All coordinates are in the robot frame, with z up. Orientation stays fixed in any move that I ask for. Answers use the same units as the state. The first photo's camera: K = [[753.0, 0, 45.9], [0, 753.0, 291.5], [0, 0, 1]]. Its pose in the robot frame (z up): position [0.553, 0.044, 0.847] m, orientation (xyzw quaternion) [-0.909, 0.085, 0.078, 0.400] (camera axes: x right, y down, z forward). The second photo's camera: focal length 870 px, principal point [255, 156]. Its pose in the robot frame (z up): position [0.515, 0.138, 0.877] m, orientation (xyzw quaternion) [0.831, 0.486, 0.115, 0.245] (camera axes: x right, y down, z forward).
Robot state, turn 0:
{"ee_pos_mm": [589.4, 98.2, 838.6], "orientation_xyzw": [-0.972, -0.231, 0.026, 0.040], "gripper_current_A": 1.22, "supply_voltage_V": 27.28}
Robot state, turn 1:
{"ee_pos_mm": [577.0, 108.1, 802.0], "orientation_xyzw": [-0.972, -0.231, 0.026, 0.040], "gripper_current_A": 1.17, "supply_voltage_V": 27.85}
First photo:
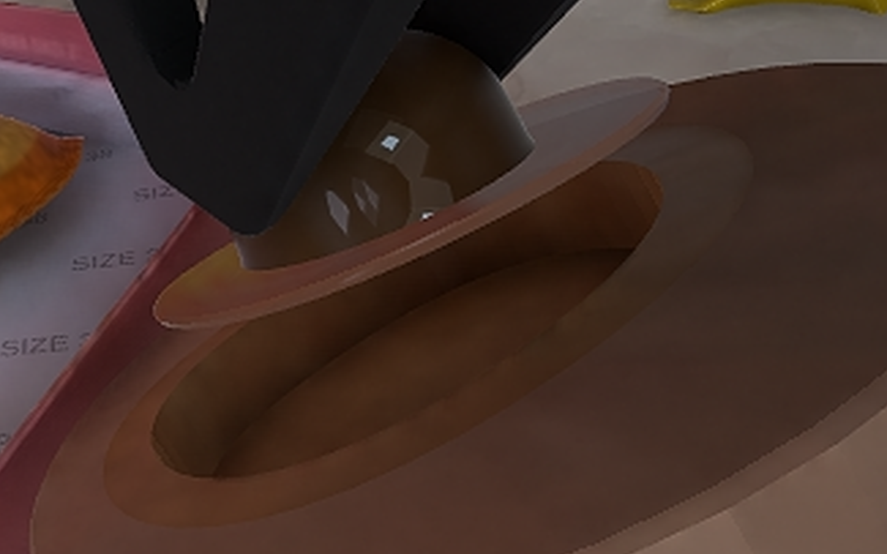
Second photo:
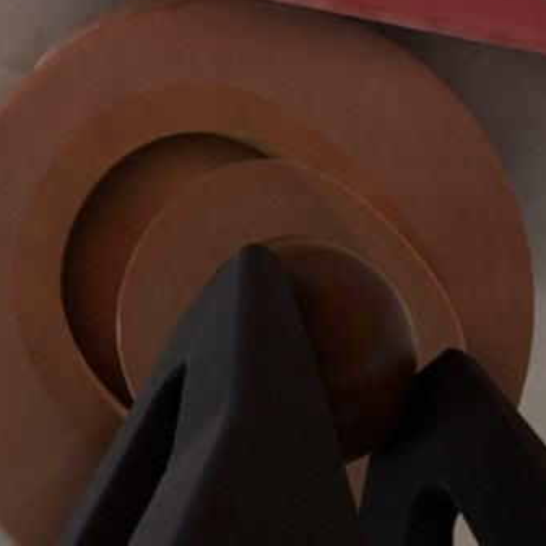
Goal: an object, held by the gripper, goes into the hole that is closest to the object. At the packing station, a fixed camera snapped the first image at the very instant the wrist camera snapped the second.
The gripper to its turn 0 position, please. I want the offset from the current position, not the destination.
[12.4, -9.9, 36.6]

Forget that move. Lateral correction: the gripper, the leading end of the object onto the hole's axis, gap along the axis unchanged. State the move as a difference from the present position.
[-5.9, -2.5, -1.1]

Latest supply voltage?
27.85 V
